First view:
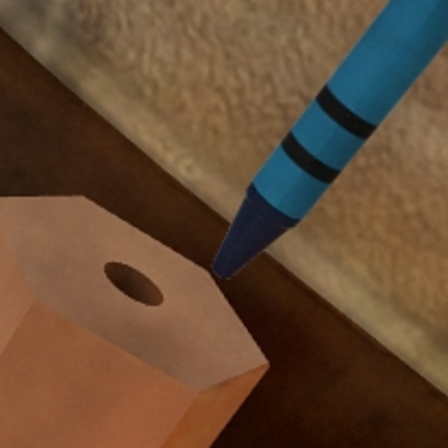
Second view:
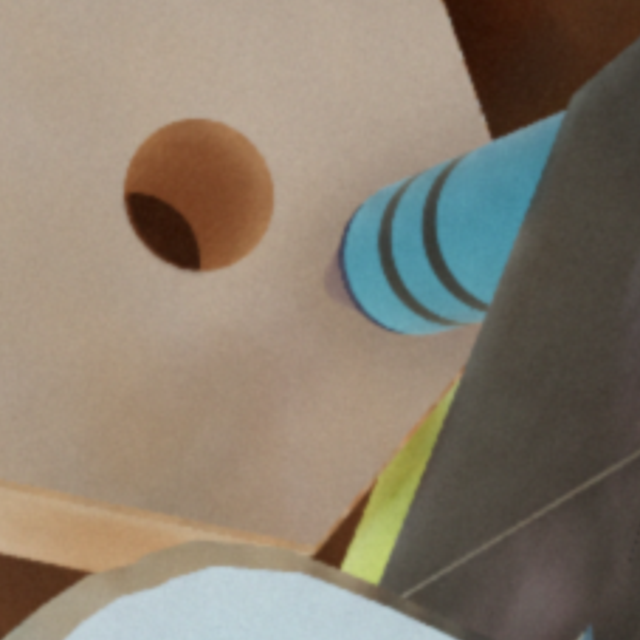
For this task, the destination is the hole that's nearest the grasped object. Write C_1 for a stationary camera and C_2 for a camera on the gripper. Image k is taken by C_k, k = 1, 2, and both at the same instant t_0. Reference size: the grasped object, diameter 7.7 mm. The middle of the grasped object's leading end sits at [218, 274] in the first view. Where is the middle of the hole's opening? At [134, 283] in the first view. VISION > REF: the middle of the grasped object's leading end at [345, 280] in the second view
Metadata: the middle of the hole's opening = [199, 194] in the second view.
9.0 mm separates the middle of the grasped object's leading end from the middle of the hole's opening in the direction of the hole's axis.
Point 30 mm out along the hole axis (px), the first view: [262, 87]
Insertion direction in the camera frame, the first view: [-0.56, 0.74, 0.37]
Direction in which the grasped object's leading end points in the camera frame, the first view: [-0.60, 0.68, 0.42]
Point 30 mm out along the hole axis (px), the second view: [333, 60]
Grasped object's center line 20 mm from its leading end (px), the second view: [467, 240]
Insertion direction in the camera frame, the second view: [-0.29, 0.28, 0.92]
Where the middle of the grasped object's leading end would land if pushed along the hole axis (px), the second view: [304, 308]
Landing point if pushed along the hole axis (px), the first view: [180, 329]

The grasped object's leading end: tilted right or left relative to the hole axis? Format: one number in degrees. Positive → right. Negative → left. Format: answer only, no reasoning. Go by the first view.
-3.3

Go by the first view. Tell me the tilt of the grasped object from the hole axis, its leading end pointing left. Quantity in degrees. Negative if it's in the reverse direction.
3.3

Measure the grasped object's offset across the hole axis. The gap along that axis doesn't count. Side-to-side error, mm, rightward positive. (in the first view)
8.1 mm

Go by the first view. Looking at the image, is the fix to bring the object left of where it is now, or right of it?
The fix is to bring it left.

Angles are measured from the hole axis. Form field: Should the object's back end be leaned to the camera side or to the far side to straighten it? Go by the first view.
The back end should be leaned 3.8° to the far side.

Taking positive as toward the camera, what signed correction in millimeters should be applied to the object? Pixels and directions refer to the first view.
-3.8 mm

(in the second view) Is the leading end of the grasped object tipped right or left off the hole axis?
Left

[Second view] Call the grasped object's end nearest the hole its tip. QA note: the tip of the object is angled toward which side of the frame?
Left
